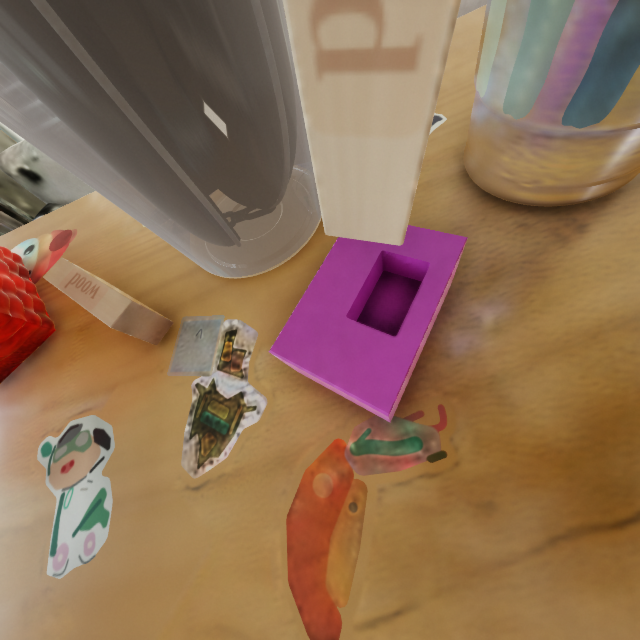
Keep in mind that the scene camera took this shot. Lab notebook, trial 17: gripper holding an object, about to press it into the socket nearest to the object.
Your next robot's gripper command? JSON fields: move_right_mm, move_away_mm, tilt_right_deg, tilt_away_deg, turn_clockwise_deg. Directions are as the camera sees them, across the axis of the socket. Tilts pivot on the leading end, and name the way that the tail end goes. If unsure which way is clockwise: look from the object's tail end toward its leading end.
{"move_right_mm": 1.2, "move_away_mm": -2.2, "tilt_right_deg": -7, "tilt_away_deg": 2, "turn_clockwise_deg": 13}
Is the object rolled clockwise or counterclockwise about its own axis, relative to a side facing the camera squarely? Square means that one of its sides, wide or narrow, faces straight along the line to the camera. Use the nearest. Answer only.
clockwise
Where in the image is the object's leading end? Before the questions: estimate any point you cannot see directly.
[376, 191]
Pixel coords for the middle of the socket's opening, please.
[388, 290]
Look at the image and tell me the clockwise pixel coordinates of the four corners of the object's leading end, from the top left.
[356, 146], [424, 149], [402, 247], [324, 236]
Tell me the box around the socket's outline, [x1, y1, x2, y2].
[345, 250, 431, 337]
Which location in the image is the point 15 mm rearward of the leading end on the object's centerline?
[382, 105]
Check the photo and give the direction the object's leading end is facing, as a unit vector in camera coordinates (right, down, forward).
[0.14, 0.38, 0.91]
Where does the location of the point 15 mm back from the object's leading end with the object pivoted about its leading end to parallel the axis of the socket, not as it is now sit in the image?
[370, 105]
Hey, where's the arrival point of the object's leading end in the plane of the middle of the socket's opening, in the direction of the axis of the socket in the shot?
[383, 284]
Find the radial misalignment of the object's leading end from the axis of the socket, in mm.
3
